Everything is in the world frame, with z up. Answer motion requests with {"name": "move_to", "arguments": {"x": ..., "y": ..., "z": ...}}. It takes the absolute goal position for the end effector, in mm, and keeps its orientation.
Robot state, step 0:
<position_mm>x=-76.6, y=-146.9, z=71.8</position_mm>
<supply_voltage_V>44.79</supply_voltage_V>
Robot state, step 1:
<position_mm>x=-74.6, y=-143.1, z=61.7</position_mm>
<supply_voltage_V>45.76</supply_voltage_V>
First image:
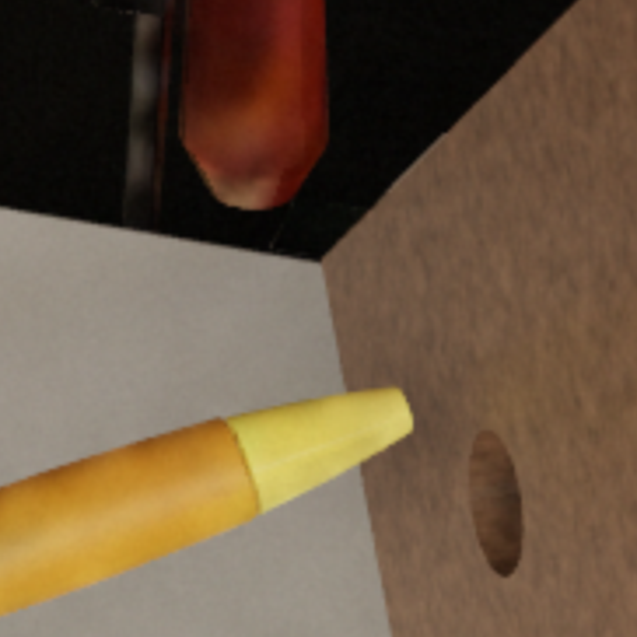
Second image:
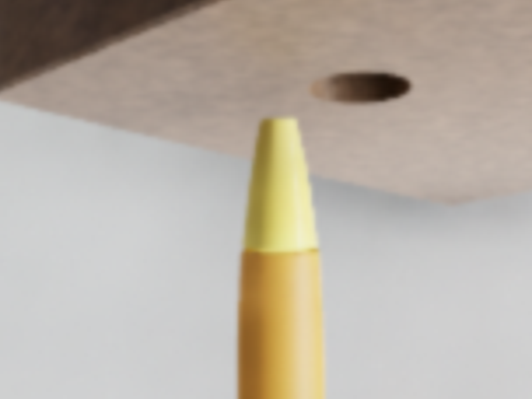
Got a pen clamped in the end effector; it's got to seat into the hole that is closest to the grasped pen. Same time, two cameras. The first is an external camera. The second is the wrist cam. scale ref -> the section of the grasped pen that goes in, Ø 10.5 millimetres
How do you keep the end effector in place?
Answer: {"name": "move_to", "arguments": {"x": -74.6, "y": -143.1, "z": 61.7}}
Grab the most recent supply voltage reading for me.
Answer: 45.76 V
